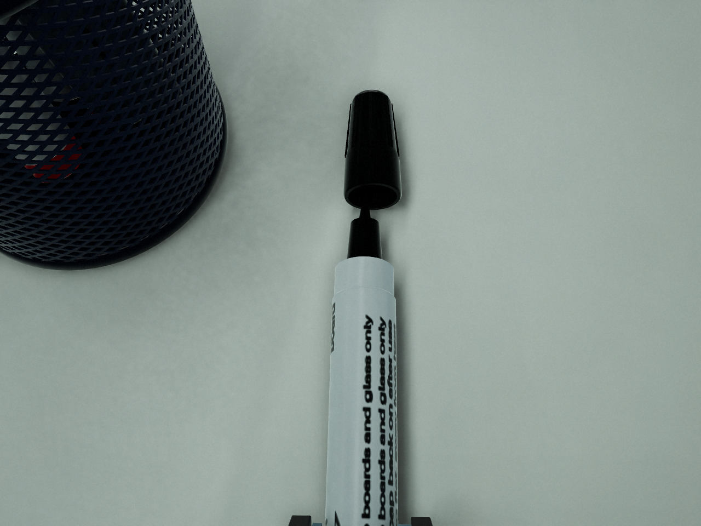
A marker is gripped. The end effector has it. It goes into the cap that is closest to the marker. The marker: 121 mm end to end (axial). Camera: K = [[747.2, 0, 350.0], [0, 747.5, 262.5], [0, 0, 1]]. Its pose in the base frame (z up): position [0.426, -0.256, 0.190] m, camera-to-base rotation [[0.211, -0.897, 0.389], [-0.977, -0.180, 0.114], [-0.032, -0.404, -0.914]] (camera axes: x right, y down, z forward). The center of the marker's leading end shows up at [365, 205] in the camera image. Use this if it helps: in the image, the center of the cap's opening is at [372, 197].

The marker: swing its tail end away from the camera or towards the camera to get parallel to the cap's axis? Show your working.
If it were straight, the marker would be seen about 62° from end-on
It's seen about 58° from end-on
Its tail end leans 62 - 58 = 4° towards the camera, so its leading end points away from the camera
So: away

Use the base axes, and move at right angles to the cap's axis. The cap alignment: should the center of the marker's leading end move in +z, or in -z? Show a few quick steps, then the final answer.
Move right ≈ 2.1 mm, along [0.21, -0.98, 0.00]
Move away from the camera ≈ -2.3 mm, along [0.00, 0.00, -1.00]
z: 2.1 × 0.0 + -2.3 × -1.0 = 2.3 mm
So: +z

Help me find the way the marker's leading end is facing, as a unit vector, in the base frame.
[0.98, 0.20, -0.06]

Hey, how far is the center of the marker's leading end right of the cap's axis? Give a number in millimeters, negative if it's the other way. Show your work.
Leading end at [365, 205], cap at [372, 197]
Gap along the axis ≈ 1.5 mm
Pushed straight in, it lands at [365, 201]
Its miss has a component of 7.6 px left
Scale that way ≈ 3.6 px/mm
Offset = 7.6 / 3.6 = 2.1 mm
So: -2.1

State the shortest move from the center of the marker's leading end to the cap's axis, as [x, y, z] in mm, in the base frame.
[0.5, -2.1, 2.3]

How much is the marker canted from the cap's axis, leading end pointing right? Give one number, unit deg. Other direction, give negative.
1

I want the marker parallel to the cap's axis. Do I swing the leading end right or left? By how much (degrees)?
1° left

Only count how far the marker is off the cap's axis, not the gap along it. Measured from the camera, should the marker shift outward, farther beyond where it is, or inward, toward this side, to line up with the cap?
Inward

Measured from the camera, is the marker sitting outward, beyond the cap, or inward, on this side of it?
Outward

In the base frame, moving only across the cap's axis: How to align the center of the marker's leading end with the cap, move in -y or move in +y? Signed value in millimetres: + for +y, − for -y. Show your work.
Move right ≈ 2.1 mm, along [0.21, -0.98, 0.00]
Move away from the camera ≈ -2.3 mm, along [0.00, 0.00, -1.00]
y: 2.1 × -0.98 + -2.3 × 0.0 = -2.1 mm
So: -2.1
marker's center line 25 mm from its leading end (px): [364, 287]
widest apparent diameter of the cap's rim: 48 px
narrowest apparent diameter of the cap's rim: 23 px
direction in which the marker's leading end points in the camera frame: [0.02, -0.89, 0.46]
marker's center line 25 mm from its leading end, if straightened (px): [365, 289]
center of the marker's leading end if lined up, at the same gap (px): [372, 201]
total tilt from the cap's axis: 4°
